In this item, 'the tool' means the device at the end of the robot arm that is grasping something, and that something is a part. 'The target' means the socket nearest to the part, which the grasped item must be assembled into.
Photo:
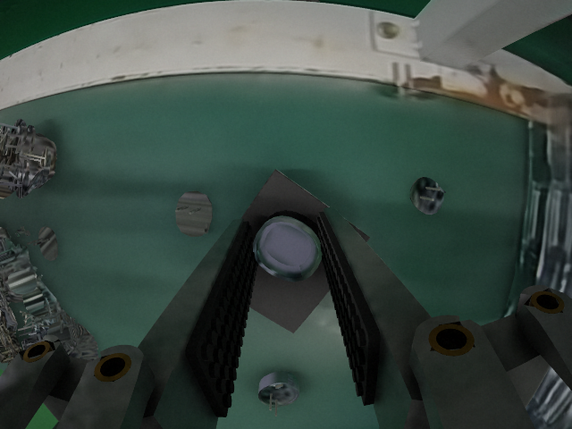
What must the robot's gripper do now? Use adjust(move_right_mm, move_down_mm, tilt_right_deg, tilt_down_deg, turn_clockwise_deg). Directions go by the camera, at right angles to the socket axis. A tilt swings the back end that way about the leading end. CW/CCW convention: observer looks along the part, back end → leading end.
adjust(1.6, -0.6, 2, 5, 0)
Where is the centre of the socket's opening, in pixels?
[291, 241]
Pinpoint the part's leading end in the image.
[288, 244]
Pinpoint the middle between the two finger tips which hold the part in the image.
[286, 241]
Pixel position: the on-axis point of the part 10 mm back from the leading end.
[287, 249]
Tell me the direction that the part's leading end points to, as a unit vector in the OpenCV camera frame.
[0.02, -0.07, 1.00]
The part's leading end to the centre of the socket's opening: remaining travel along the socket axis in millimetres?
Unclear from nearly end-on: about 0 to 7 mm. A side view would settle it.
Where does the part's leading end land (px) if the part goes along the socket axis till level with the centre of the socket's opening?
[288, 242]
